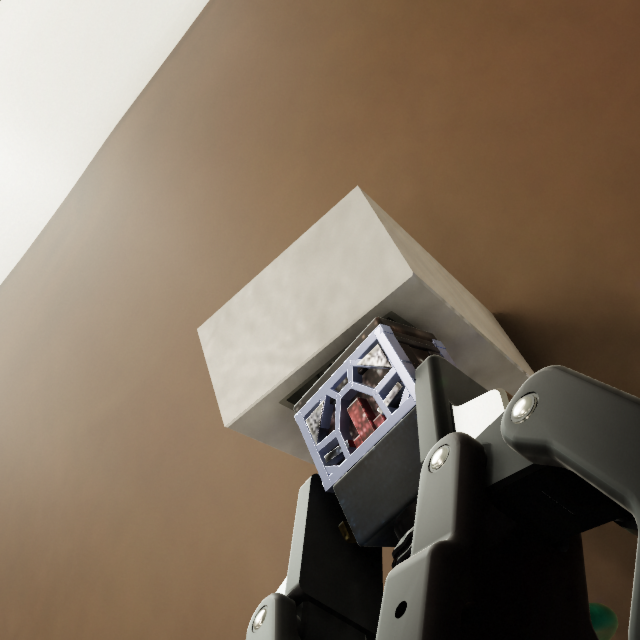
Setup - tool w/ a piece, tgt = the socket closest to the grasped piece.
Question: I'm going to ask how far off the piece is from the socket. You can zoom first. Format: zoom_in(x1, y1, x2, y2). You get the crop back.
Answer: zoom_in(220, 220, 580, 580)
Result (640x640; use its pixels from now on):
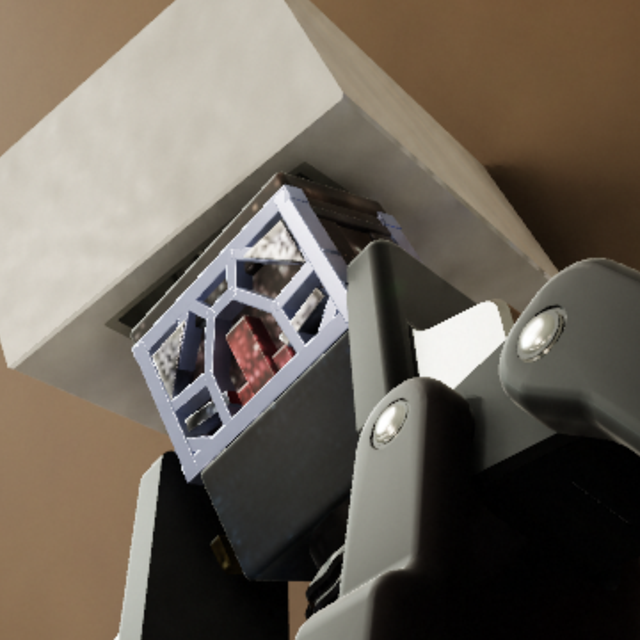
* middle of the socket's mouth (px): [255, 276]
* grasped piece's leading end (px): [252, 265]
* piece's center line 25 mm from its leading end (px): [331, 405]
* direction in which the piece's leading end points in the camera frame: [-0.38, -0.69, 0.61]
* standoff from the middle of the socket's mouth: 4 mm
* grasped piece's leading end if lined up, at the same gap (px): [264, 295]
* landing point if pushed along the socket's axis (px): [242, 246]

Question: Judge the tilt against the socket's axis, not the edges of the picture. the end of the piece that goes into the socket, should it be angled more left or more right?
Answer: right

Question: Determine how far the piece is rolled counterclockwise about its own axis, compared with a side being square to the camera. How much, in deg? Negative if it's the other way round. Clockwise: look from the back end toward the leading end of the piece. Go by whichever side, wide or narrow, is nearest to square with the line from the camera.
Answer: 29

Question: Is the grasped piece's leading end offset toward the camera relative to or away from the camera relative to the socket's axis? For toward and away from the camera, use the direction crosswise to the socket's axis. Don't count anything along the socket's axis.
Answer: toward

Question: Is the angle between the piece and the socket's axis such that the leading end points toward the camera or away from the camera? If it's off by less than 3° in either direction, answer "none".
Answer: toward

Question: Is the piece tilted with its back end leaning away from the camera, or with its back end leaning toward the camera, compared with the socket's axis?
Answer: away

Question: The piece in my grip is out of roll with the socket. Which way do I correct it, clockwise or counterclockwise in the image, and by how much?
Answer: Clockwise, by 11°.

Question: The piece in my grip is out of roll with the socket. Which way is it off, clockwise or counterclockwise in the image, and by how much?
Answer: Counterclockwise, by 11°.
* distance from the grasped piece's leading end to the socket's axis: 8 mm
